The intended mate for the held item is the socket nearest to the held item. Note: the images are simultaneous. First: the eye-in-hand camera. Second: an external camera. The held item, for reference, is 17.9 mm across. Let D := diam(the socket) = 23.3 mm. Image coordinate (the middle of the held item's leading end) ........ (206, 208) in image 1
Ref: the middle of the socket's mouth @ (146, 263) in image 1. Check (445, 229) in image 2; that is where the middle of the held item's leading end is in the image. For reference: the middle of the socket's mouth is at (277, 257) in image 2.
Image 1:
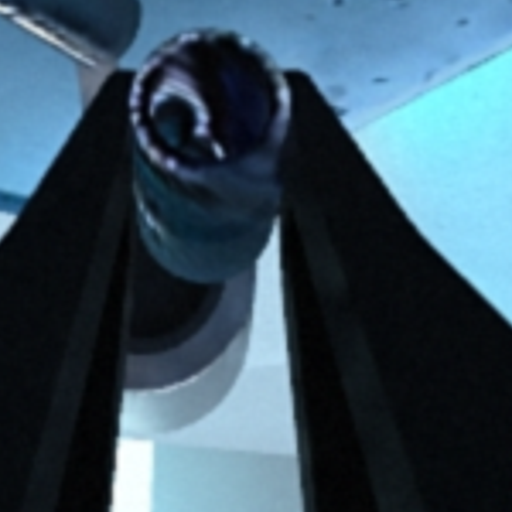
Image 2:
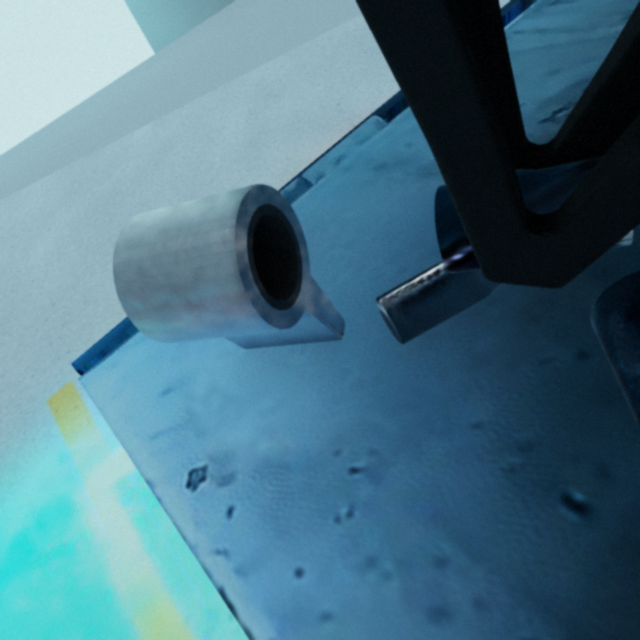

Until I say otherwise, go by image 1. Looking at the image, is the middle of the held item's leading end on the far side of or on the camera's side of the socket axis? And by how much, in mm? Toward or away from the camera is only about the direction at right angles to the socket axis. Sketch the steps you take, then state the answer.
Image 1: leading end at (206, 208), socket at (146, 263)
Image 2: leading end at (445, 229), socket at (277, 257)
Let g be the gap along the axis, d the offset away from image 1's camera, and s the offset to the right in image 1
s ≈ 9.8 mm
In image 1 it looks 4.4 mm out along the axis: 0.28 g + 0.95 d - 0.1 s = 4.4
In image 2 it looks 35.1 mm out along the axis: 0.87 g + 0.34 d - 0.36 s = 35.1
Solving: g = 47.7 mm, d = -8.4 mm
Answer: 8.4 mm to the camera's side
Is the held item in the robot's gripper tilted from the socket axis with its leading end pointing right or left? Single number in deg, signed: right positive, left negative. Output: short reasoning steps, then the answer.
Leading end at (206, 208)
30 mm back along its center line: (209, 108)
If it were straight, that would be at (204, 106)
The difference has a component of 4.8 px right
At about 9.53 px/mm, that's 4.8 / 9.53 = 0.5 mm
Its tail end leans asin(0.5 / 30) = 1° that way, so its leading end points left
Answer: -1
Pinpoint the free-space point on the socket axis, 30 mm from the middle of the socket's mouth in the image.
(135, 201)
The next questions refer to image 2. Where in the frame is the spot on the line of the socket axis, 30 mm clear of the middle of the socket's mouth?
(383, 238)
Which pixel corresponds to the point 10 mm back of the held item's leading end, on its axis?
(496, 221)
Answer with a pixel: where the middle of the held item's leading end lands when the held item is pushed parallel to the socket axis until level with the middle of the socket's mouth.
(251, 264)
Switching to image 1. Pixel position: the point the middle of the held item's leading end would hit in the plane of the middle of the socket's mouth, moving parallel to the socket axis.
(208, 307)
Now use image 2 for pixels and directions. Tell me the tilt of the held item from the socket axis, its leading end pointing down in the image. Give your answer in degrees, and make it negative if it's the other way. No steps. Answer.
0
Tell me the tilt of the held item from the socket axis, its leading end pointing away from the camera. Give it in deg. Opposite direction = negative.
1
